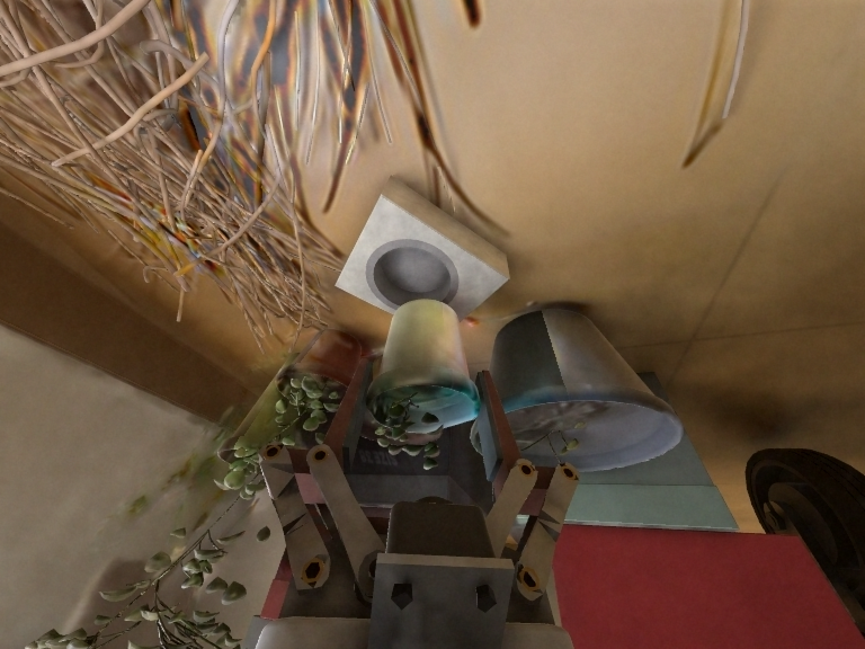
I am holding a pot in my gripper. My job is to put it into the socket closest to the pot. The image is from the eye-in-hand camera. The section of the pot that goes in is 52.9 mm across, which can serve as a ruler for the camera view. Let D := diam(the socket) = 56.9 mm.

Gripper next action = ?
Swing the pot's back end 5 degrees to the left, pivoting on its leading end. Shift the pot 15.2 mm to the left and 23.1 mm toward the viewer. Then guide it straight in.
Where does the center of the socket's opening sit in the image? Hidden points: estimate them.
[412, 281]
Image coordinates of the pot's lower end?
[425, 321]
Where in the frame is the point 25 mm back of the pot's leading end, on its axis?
[424, 347]
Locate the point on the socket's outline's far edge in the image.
[408, 308]
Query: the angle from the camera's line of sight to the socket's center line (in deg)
40
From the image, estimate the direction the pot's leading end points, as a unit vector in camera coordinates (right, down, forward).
[0.00, -0.74, 0.67]
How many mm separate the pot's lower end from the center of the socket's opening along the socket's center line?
15.3 mm
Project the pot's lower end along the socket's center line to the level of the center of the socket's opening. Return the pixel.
[427, 307]
